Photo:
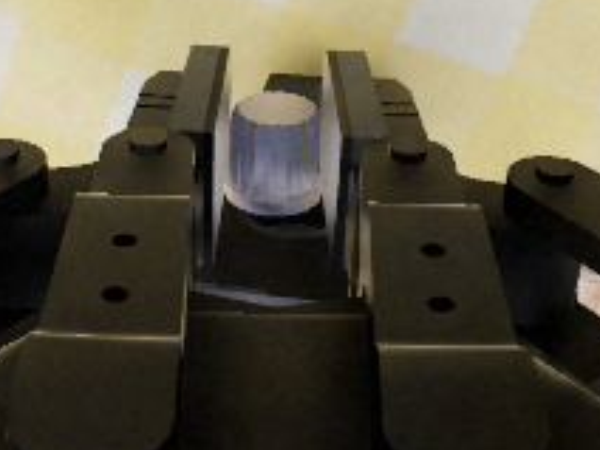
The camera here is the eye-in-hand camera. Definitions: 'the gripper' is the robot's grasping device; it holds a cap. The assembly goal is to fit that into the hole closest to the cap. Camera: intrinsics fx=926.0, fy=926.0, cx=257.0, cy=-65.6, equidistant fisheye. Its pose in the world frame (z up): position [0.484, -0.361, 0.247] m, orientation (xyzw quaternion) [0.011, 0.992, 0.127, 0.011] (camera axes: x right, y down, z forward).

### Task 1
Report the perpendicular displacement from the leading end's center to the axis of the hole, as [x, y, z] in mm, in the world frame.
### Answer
[-3.9, 0.1, 1.8]

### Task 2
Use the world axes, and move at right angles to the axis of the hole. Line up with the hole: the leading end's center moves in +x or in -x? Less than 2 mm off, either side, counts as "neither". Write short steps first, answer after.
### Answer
Move right ≈ 3.9 mm, along [-1.00, 0.04, 0.02]
Move away from the camera ≈ -1.8 mm, along [-0.02, 0.00, -1.00]
x: 3.9 × -1.0 + -1.8 × -0.02 = -3.9 mm
Final answer: -x

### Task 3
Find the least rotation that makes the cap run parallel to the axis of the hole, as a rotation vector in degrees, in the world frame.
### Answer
[0, 0, 1]

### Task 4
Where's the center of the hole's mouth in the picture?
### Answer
[295, 204]

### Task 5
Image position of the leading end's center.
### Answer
[273, 190]

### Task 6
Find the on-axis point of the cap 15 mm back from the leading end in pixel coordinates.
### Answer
[276, 114]

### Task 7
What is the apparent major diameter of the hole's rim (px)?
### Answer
102 px

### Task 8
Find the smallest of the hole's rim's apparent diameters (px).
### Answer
52 px

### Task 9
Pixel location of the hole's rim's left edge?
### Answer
[243, 203]

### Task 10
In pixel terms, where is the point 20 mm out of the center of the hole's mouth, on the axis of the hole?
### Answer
[298, 102]

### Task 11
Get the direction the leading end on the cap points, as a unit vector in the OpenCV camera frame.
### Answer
[-0.03, 0.97, 0.25]

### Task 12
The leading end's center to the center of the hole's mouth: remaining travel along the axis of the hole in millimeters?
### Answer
1.7 mm

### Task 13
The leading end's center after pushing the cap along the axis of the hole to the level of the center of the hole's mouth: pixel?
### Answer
[273, 199]

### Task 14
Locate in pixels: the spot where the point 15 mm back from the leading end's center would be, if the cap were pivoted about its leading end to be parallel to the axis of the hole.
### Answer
[274, 115]
